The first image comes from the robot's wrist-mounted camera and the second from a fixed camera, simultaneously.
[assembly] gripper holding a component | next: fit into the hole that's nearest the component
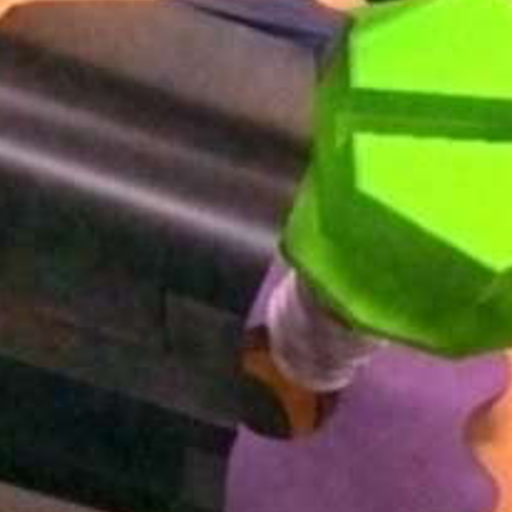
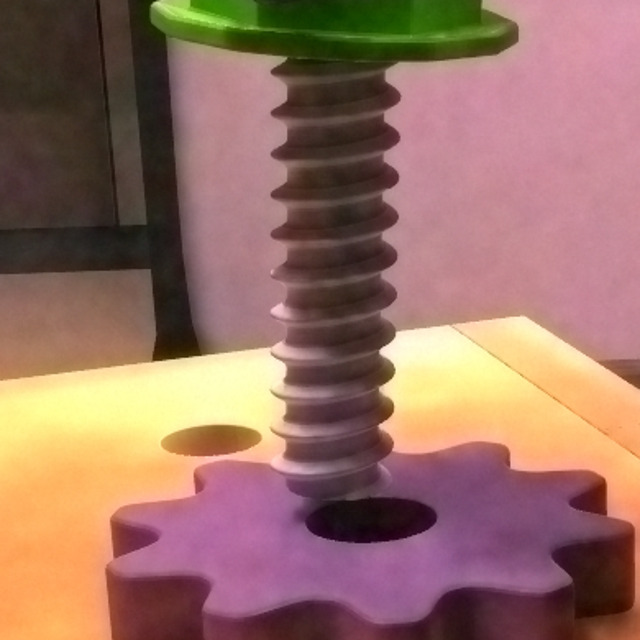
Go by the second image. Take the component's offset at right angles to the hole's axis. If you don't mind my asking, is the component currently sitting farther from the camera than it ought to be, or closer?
farther

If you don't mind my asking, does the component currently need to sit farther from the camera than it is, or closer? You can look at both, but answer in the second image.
closer

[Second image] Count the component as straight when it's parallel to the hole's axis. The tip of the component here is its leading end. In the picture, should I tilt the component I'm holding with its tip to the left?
No

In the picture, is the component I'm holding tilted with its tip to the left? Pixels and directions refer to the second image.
Yes

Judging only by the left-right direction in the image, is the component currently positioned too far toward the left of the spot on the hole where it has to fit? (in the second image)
Yes

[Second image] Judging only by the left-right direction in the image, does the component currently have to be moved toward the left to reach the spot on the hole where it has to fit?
No
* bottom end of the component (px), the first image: [315, 343]
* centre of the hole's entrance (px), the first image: [279, 380]
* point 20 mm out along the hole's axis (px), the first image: [324, 309]
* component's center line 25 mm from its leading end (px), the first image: [380, 264]
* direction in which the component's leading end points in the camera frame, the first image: [-0.23, 0.36, 0.90]
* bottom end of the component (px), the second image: [337, 485]
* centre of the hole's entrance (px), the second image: [371, 518]
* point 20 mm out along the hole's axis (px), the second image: [362, 332]
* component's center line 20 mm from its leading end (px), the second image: [339, 298]
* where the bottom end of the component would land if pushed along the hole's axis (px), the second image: [338, 507]
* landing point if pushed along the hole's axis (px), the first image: [310, 352]

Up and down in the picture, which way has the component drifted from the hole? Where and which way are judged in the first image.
Up

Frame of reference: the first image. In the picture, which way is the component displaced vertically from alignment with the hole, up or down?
Up
